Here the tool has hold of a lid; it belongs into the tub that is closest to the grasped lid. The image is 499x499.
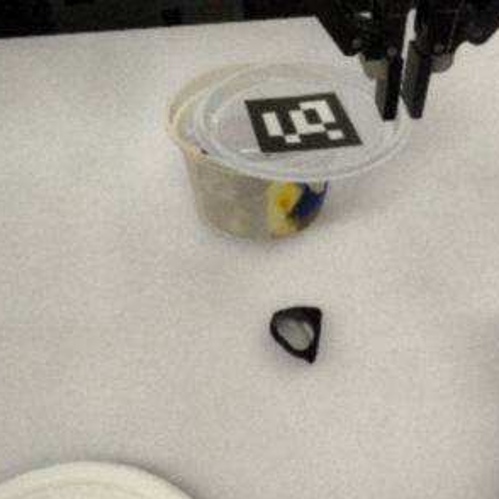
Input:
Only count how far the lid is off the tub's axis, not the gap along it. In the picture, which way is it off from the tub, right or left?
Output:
right

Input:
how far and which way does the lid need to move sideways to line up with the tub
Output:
24.3 mm left

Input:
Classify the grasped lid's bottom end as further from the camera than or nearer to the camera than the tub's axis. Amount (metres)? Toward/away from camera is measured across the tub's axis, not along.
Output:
0.0255 m nearer

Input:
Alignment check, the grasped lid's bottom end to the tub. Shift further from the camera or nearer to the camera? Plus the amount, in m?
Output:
0.0255 m further

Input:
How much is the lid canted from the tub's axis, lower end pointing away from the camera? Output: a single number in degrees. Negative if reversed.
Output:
-1

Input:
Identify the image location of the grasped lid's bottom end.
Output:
(299, 125)

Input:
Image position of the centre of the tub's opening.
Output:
(258, 107)

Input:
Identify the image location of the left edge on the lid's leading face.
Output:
(208, 126)

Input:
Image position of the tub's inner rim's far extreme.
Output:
(260, 62)

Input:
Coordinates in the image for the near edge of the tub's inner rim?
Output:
(255, 162)

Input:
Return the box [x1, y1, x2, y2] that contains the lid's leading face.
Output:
[208, 79, 393, 183]

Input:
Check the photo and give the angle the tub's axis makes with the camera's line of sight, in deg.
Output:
58

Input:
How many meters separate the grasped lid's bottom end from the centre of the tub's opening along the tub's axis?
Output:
0.0035 m

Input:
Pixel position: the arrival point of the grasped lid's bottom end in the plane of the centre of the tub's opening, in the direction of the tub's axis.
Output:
(299, 131)
